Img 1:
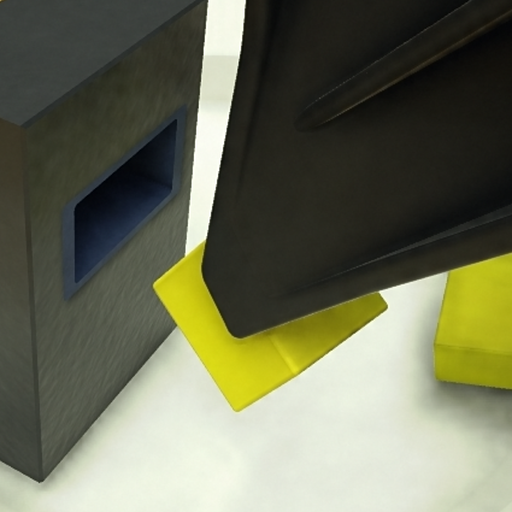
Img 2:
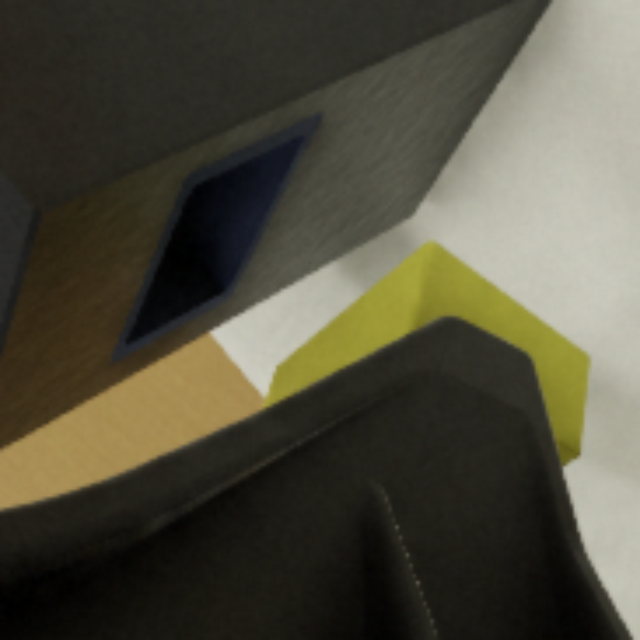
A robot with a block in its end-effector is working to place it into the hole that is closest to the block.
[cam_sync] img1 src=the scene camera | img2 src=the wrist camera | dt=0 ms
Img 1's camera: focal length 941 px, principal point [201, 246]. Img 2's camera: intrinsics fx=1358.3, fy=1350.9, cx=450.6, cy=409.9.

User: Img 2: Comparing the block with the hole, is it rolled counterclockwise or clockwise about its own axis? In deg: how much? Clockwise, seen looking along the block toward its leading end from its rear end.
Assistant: Clockwise, 10 degrees
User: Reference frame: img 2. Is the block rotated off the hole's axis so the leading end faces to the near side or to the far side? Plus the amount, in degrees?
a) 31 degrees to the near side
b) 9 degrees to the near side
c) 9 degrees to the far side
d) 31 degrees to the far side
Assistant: a
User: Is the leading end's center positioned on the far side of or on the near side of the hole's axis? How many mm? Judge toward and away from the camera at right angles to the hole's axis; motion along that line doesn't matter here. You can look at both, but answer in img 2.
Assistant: Near side, 2 mm
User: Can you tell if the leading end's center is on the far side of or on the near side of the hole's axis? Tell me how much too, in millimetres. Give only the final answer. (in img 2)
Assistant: Near side, 2 mm
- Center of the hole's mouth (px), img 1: [127, 198]
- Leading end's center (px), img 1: [232, 235]
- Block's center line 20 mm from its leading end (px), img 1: [299, 334]
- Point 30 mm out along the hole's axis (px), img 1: [282, 264]
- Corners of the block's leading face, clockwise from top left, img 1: [148, 286], [206, 237], [310, 189], [254, 234]
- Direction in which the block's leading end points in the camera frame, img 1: [-0.55, -0.82, 0.13]
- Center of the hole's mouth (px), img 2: [211, 244]
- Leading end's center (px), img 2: [334, 352]
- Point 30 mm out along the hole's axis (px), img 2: [380, 437]
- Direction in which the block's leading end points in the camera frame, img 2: [-0.76, -0.51, -0.41]
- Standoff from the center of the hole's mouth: 19 mm
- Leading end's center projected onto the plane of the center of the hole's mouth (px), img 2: [224, 227]
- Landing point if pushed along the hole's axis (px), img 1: [136, 195]
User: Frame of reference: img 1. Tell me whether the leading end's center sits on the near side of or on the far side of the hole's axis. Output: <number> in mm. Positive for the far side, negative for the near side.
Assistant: 3
